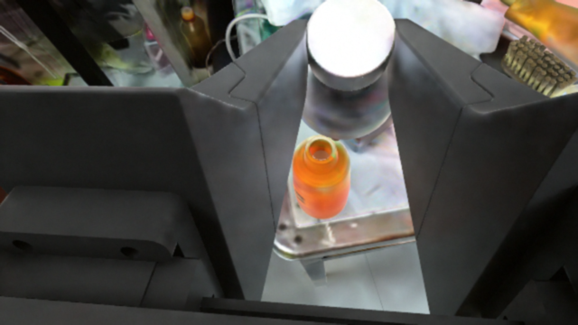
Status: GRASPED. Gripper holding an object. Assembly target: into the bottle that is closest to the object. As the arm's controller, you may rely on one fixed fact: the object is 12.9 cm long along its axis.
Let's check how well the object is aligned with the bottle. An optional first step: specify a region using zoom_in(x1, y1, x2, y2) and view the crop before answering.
zoom_in(270, 80, 370, 180)
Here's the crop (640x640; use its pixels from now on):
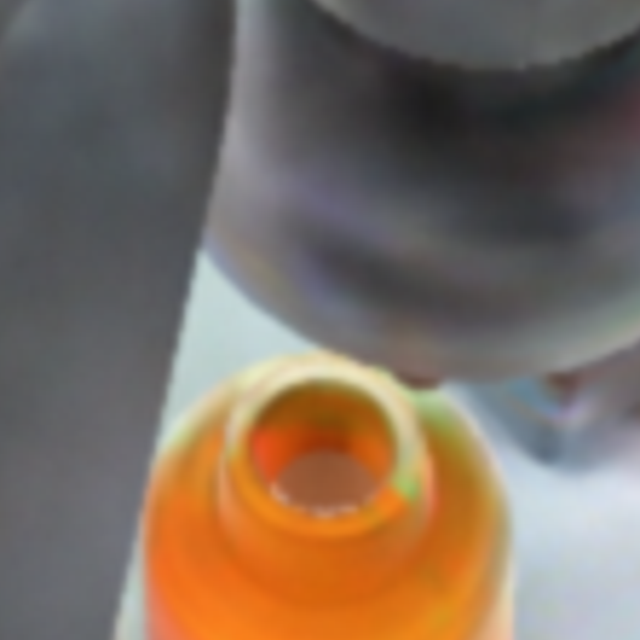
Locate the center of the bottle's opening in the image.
[324, 445]
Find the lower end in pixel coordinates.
[420, 357]
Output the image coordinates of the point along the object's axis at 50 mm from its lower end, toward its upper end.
[432, 213]
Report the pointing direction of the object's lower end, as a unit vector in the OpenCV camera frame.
[0.11, 0.13, 0.99]
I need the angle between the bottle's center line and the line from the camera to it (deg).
24°
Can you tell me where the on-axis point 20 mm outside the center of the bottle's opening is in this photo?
[322, 358]
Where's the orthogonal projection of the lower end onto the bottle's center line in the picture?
[322, 332]
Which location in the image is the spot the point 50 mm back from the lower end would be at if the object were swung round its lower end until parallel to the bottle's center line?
[439, 49]
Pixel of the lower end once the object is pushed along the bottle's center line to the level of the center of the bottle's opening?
[413, 468]
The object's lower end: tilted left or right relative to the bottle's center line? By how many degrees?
0°
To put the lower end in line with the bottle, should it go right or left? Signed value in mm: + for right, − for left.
-9.1
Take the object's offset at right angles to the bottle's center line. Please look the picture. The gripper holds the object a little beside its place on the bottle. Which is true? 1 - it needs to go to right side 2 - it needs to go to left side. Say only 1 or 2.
2
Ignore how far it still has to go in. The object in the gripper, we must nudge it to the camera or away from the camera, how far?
Away from the camera, 2.4 mm.
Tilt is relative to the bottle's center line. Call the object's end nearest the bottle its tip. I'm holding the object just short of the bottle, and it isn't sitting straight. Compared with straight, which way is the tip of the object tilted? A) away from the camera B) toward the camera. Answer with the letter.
A
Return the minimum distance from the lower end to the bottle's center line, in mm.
9.4 mm
